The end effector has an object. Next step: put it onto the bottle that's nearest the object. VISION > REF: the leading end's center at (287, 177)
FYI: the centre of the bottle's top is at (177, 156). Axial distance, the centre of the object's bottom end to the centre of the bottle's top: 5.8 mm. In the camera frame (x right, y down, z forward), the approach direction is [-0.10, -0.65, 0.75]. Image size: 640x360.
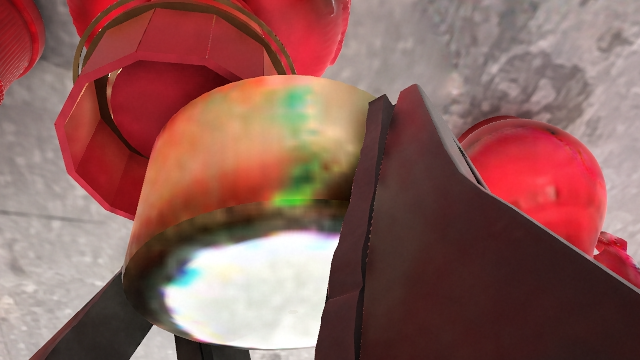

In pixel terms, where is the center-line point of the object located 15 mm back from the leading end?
(291, 252)
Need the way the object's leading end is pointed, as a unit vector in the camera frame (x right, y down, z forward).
[-0.09, -0.77, 0.63]
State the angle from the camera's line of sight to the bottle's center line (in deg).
39.0
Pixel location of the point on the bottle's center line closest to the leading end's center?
(173, 177)
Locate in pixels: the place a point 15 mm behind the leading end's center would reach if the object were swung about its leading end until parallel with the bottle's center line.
(291, 242)
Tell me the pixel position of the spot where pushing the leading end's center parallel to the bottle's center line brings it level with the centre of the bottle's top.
(285, 157)
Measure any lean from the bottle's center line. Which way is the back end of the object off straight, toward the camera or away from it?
Away from the camera, by 9.7°.
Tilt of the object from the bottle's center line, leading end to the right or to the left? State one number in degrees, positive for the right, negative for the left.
-1.0
